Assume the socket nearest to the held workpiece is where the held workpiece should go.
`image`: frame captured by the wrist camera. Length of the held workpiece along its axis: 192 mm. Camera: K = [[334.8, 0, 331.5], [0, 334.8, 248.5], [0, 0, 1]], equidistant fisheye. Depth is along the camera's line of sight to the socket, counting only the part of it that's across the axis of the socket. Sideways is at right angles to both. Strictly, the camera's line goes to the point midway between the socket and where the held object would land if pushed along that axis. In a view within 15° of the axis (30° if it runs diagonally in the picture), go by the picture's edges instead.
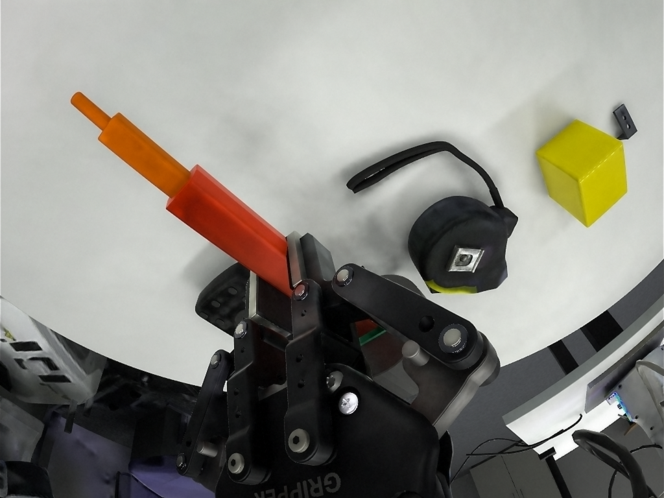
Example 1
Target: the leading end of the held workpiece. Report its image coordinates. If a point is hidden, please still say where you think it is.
(363, 322)
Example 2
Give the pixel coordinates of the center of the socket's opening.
(369, 323)
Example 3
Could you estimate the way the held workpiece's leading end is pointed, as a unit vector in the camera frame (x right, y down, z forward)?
[0.60, 0.53, 0.60]
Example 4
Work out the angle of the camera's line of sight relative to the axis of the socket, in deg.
44.1
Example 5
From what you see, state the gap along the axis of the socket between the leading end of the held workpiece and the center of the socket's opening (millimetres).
2.5
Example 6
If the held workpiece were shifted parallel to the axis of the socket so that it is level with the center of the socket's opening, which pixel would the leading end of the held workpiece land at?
(365, 324)
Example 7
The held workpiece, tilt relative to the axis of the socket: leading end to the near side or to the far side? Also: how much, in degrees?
3.9° to the far side
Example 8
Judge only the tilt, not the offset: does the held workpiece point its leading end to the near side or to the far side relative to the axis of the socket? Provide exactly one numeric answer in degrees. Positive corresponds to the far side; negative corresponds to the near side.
3.9
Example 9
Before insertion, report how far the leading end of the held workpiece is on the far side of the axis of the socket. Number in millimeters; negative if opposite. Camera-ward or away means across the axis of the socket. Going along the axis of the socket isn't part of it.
2.1
